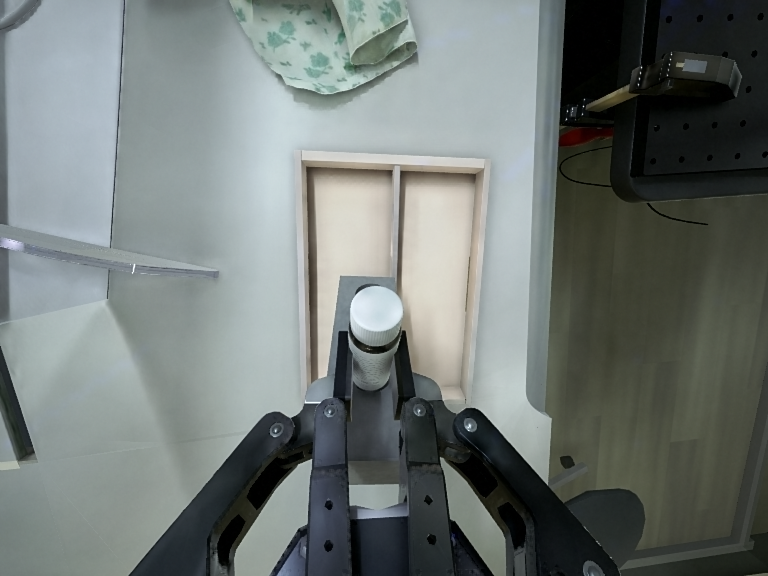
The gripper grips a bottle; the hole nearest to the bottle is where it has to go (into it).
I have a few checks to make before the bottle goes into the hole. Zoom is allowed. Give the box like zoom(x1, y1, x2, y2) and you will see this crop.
zoom(230, 220, 460, 450)
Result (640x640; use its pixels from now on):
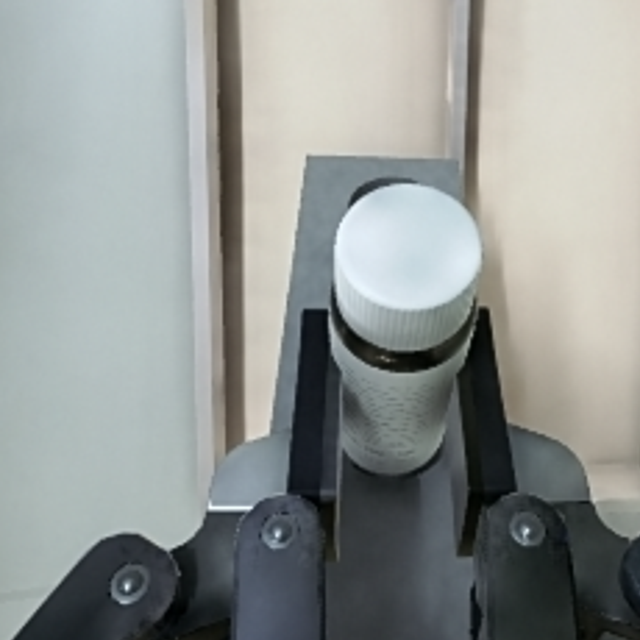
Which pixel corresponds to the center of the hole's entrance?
(393,424)
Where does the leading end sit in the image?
(390,423)
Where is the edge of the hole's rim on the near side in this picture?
(389,480)
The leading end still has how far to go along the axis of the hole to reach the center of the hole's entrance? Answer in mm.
3.7 mm
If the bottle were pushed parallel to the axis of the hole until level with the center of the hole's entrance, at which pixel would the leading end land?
(389,432)
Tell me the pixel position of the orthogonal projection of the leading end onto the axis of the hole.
(393,415)
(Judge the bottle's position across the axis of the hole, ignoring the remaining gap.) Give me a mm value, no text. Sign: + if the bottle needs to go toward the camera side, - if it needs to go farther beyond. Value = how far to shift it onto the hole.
-2.0
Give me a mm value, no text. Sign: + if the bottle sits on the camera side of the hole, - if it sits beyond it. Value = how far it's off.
2.0
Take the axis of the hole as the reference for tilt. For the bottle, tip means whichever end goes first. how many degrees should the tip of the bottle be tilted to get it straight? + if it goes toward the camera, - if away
+13°
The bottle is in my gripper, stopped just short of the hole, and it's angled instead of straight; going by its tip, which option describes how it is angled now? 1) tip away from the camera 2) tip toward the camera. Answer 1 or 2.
1
